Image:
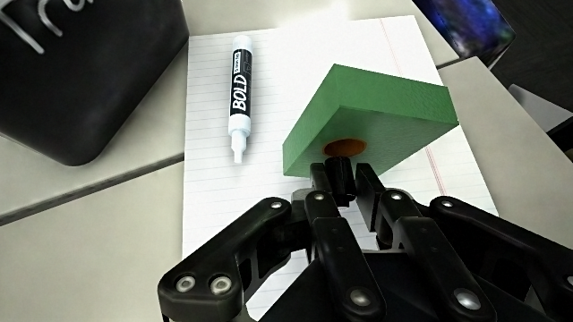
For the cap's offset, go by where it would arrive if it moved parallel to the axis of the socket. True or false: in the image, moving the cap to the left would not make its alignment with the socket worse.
False
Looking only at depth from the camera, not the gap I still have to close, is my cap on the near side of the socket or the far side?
It's on the far side.
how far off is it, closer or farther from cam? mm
farther, 11.0 mm
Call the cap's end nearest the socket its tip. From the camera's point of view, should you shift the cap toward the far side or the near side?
The near side
